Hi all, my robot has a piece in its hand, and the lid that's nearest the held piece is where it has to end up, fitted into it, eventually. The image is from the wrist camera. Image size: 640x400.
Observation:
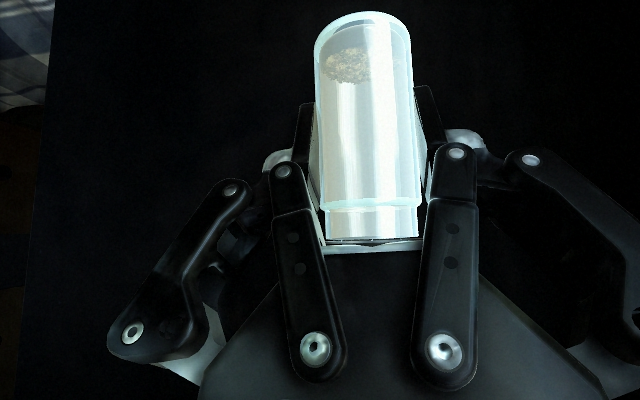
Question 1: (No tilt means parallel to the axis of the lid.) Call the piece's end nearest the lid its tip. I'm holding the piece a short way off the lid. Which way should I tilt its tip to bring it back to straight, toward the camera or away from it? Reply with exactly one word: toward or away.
toward
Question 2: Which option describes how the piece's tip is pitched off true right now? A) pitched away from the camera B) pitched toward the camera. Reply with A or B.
A
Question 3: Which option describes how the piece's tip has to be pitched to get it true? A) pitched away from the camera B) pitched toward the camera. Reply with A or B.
B
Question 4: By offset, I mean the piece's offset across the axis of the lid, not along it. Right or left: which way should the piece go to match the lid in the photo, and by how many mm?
Right, 1.9 mm
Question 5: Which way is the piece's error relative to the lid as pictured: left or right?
Left
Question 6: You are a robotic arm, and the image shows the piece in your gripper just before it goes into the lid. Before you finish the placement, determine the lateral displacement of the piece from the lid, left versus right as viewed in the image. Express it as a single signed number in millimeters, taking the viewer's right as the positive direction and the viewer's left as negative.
-1.9 mm
